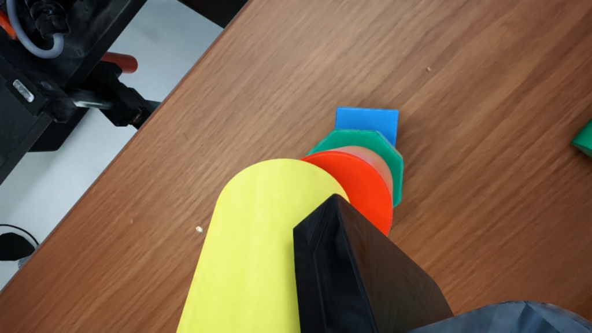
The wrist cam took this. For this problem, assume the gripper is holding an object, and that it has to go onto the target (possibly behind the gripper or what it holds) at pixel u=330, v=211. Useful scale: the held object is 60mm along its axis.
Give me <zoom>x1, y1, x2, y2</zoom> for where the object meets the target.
<zoom>130, 33, 430, 333</zoom>
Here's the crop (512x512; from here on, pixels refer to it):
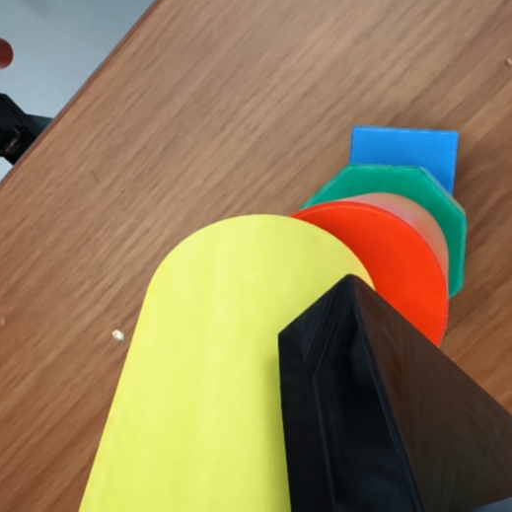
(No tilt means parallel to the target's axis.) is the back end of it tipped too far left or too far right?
right
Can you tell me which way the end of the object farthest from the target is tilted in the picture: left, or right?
Right
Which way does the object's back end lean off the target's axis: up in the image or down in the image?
down
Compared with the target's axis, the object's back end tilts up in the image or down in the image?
down
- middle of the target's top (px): (341, 304)
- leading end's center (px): (261, 321)
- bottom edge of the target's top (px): (341, 406)
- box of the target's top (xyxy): [242, 202, 447, 405]
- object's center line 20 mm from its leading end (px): (263, 418)
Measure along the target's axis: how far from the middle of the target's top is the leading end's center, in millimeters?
Unclear from nearly end-on: probably 11 to 23 mm. A side view would settle it.
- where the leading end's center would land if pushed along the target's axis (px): (285, 302)
